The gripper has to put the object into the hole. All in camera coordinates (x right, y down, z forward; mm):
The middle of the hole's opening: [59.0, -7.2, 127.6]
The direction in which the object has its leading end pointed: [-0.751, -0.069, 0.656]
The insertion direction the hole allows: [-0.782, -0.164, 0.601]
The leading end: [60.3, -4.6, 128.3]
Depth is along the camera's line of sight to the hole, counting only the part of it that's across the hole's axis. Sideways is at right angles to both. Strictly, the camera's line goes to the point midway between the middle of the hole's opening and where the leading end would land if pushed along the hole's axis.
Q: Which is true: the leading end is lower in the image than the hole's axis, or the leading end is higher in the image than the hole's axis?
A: Lower
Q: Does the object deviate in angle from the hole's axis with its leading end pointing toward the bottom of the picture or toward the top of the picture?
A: Down
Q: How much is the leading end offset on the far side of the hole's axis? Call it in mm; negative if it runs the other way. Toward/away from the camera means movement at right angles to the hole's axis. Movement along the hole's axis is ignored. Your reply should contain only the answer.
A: +1
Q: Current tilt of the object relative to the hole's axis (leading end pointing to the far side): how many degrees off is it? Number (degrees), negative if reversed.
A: +4
